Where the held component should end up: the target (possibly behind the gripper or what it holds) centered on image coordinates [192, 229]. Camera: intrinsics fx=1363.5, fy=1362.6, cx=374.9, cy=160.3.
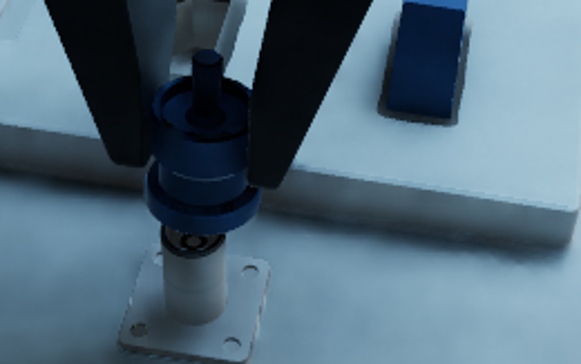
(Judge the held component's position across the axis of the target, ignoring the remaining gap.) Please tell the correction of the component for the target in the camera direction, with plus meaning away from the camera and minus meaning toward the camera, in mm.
-3.6 mm
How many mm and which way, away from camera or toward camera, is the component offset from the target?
3.6 mm away from the camera.
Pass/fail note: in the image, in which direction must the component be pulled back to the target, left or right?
Left
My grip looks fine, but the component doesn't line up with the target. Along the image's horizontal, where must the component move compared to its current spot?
To the left of it.
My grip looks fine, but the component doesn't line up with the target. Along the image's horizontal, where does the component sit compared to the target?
To the right of it.
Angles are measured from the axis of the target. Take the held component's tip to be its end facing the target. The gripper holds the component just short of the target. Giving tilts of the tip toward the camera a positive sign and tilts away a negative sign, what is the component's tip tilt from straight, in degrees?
+7°
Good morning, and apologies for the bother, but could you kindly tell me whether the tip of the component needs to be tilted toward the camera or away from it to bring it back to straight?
Away
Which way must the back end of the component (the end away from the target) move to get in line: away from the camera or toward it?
Toward it
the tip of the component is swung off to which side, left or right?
left
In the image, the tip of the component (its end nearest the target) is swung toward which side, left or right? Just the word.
left
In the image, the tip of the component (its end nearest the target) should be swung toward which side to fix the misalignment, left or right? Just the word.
right
